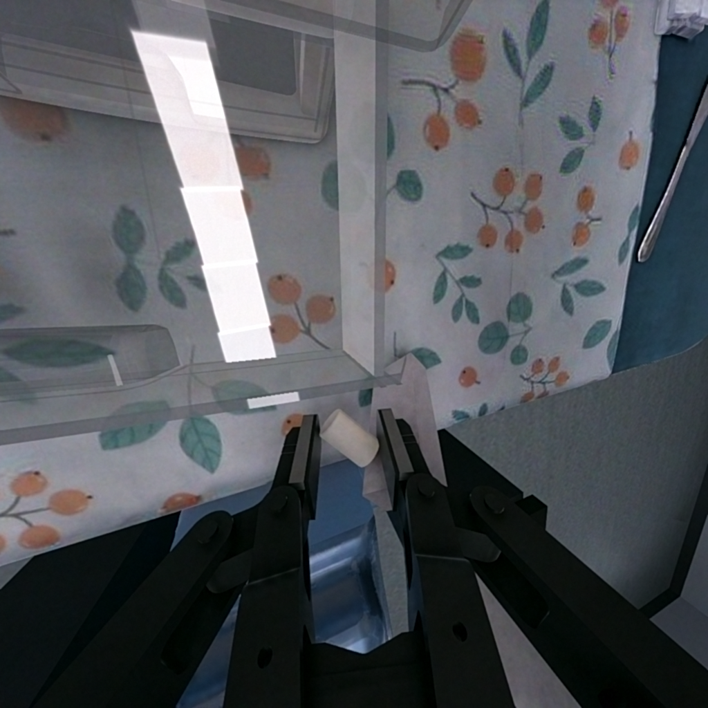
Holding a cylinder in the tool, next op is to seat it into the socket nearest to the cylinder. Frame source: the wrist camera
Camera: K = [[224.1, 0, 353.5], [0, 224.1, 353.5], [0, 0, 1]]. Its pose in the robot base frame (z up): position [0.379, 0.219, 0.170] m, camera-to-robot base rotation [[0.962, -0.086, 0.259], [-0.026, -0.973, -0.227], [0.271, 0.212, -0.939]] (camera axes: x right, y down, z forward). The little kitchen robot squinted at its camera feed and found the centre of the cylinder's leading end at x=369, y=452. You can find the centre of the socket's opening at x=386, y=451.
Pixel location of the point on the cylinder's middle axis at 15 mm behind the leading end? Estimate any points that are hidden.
x=347, y=435
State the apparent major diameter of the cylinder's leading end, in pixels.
33
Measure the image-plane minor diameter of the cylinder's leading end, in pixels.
13
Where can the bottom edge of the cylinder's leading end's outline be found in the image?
x=360, y=466
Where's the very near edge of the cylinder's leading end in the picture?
x=374, y=457
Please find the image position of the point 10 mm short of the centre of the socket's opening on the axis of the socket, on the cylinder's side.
x=374, y=442
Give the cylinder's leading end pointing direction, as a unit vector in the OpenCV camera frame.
[0.76, 0.64, 0.12]
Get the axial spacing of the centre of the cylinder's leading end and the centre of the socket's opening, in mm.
9
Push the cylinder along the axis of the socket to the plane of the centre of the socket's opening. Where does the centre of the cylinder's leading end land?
x=381, y=461
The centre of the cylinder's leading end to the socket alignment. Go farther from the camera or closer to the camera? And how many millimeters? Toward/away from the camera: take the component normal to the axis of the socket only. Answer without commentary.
0 mm
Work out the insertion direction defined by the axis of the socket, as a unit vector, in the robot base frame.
[0.70, -0.72, 0.00]
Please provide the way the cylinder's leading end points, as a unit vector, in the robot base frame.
[0.71, -0.67, 0.23]
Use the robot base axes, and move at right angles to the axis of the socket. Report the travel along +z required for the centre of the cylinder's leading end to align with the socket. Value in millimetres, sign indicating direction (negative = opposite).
-2
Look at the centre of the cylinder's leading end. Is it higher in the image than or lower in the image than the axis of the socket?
Lower
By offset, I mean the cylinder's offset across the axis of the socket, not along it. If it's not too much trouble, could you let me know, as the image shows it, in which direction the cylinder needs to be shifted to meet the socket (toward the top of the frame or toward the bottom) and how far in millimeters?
Toward the top of the frame, 6 mm
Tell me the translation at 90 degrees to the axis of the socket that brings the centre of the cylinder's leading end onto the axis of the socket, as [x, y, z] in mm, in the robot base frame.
[3.9, 3.8, -1.6]
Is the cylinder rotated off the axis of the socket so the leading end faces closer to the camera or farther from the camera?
Closer
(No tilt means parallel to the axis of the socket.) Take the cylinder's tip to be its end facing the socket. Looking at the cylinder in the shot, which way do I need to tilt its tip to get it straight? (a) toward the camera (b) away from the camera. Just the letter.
b
